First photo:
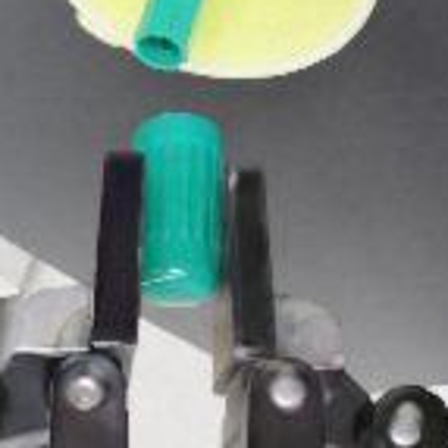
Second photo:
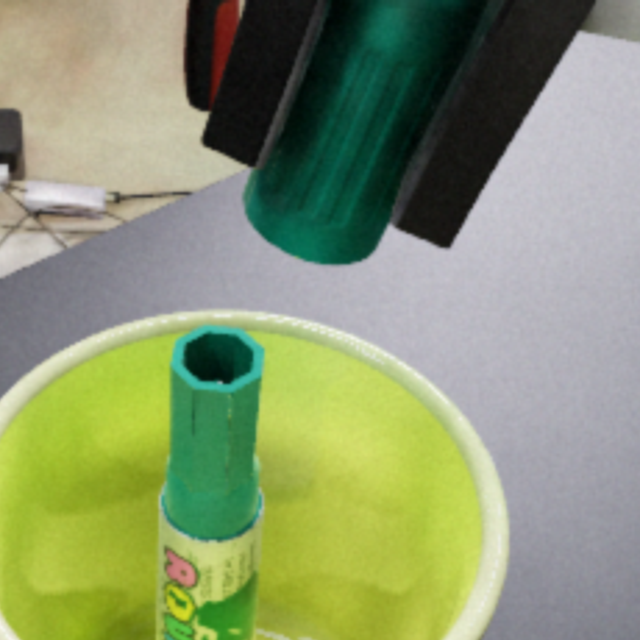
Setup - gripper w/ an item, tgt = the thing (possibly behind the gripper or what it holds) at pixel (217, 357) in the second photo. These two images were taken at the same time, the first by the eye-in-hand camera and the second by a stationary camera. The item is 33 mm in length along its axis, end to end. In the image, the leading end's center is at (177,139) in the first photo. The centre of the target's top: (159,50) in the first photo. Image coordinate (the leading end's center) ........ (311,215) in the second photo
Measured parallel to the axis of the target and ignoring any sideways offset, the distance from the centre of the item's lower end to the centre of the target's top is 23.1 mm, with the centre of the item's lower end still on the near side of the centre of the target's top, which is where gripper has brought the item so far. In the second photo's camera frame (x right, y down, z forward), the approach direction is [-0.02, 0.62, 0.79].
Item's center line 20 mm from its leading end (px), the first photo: (176,230)
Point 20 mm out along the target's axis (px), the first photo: (133,123)
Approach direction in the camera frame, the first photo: [0.28, -0.75, 0.60]
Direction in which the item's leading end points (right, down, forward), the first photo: [0.04, -0.77, 0.63]
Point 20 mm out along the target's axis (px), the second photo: (223,237)
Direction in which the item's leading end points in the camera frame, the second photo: [-0.25, 0.56, 0.79]
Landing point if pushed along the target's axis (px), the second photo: (294,356)
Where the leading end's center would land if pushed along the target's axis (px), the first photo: (204,51)
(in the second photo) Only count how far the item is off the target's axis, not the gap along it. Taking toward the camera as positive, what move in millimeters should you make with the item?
1.3 mm
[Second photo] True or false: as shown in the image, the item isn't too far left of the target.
True
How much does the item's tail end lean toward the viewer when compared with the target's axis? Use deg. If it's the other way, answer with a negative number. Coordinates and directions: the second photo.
2
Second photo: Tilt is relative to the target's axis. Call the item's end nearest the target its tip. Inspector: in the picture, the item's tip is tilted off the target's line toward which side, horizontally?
Left
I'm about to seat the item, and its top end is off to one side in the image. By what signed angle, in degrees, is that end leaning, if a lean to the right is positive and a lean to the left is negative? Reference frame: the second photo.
14°
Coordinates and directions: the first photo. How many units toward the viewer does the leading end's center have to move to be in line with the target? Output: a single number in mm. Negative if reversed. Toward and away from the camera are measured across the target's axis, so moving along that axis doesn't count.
-4.4
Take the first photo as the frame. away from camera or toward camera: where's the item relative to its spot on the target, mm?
toward camera, 4.4 mm
